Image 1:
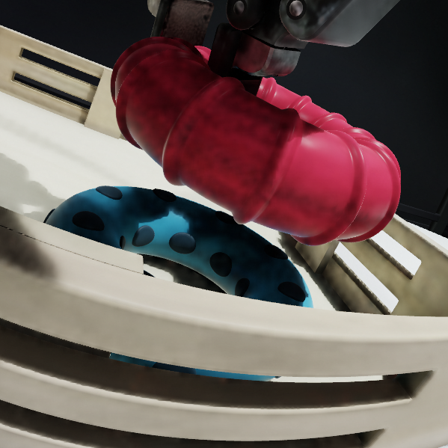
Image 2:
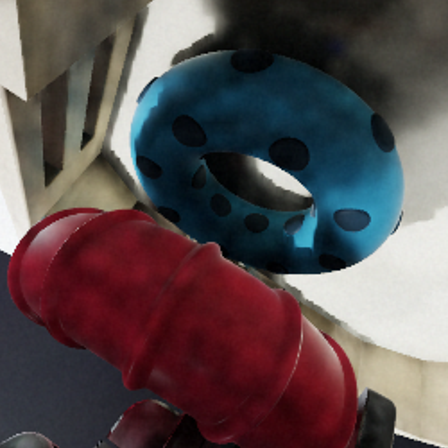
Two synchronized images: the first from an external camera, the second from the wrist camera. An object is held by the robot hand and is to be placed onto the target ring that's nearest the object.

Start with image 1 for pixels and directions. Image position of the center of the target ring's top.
(195,238)
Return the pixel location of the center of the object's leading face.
(239,169)
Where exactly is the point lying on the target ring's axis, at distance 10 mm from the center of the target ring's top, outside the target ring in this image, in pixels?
(207,213)
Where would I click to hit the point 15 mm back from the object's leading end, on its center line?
(261,128)
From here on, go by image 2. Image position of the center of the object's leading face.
(209,296)
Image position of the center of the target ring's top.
(242,219)
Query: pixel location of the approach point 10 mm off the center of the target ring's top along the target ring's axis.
(231,244)
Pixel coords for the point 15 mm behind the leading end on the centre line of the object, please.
(182,342)
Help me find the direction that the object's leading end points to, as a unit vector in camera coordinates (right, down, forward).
[0.46, -0.71, 0.53]
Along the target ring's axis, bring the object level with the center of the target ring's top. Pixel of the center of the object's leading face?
(240,226)
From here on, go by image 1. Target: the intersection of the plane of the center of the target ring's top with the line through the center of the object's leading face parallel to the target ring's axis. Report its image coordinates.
(208,239)
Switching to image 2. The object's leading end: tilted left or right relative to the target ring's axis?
right
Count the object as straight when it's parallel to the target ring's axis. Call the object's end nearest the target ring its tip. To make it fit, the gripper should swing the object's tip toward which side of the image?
Left
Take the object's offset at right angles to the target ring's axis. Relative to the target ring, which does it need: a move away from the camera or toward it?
toward
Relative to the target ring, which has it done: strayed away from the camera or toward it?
away
